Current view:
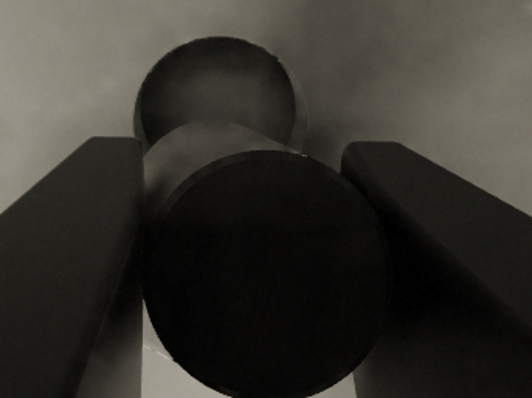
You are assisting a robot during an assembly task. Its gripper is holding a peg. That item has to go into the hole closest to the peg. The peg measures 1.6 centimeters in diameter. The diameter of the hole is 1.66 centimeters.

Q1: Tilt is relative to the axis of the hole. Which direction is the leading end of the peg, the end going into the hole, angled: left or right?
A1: left

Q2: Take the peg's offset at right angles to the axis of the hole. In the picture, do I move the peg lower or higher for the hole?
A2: Move it higher in the picture.

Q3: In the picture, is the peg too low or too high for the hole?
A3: It's too low in the picture.

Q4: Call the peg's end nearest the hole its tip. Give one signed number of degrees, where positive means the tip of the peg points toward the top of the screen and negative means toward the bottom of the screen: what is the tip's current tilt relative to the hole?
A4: -4

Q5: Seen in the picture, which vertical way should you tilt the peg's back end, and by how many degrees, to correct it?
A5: Down, 4°

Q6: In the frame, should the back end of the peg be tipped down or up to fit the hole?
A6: down

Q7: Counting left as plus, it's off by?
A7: 0.7 mm

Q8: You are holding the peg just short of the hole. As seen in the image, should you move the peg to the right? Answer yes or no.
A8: Yes

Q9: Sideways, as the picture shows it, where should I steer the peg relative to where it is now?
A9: Further right
